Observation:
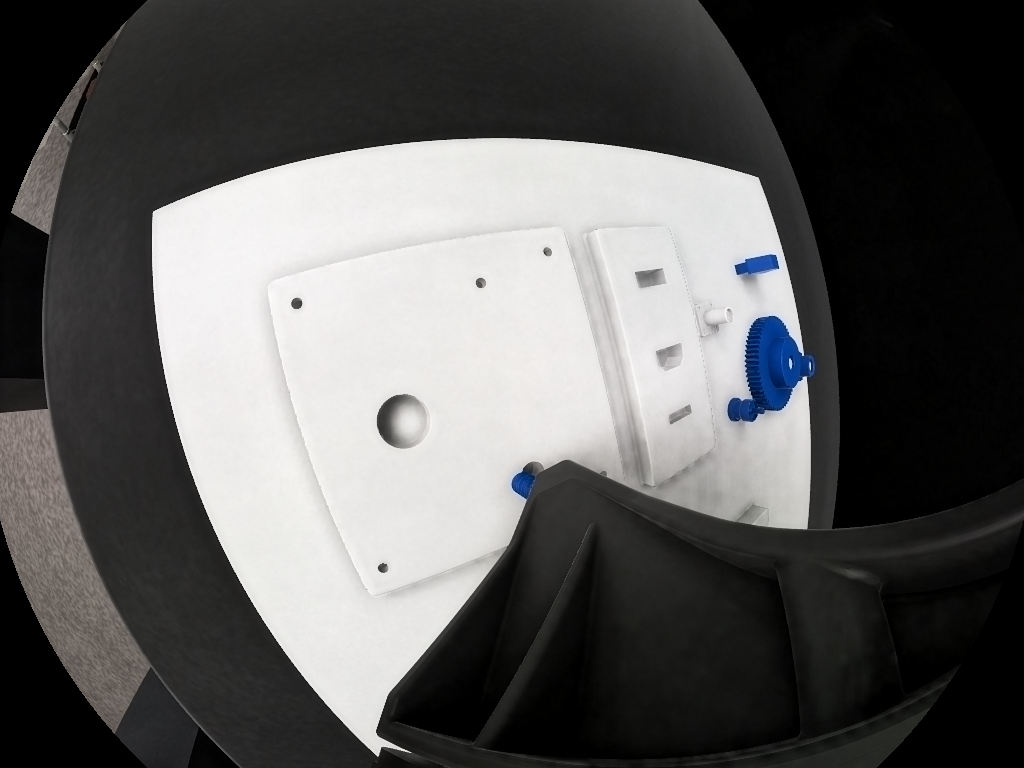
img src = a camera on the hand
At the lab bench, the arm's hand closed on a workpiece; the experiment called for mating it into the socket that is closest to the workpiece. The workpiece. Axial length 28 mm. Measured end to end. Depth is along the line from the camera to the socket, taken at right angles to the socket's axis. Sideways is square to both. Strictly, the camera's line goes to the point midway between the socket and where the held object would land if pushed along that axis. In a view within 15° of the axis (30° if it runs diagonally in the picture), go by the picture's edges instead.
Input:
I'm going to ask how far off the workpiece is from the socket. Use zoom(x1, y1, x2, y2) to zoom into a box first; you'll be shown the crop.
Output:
zoom(470, 450, 570, 550)
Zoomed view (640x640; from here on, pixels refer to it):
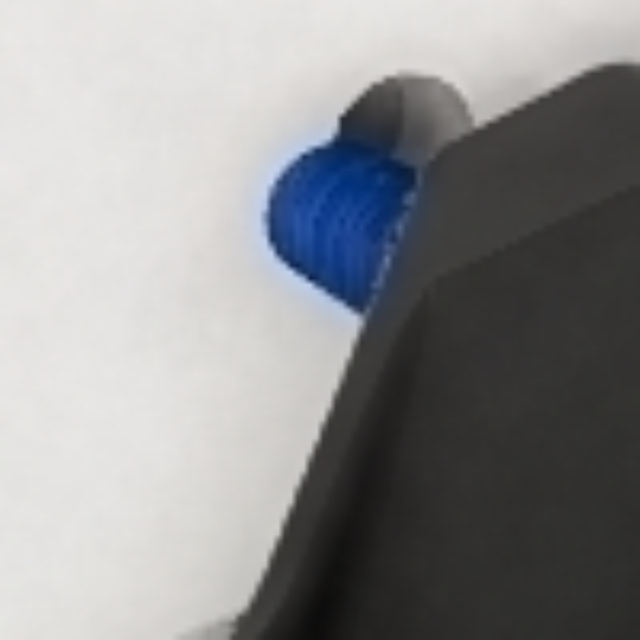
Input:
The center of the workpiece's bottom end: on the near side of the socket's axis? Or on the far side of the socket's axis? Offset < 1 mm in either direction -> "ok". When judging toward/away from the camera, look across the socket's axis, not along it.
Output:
Near side
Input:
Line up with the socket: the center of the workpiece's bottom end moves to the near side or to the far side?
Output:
Far side
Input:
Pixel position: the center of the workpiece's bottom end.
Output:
[331, 207]
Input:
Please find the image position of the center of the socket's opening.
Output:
[406, 151]
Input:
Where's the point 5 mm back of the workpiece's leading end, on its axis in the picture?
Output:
[371, 231]
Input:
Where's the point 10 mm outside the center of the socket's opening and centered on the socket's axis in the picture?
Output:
[490, 192]
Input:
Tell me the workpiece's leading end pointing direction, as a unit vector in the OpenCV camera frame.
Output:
[-0.39, -0.01, 0.92]
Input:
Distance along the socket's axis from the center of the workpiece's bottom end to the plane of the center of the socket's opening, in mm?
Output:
3 mm
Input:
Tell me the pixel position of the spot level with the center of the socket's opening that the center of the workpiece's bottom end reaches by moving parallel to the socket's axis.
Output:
[313, 196]
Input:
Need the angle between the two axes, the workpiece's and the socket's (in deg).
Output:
1
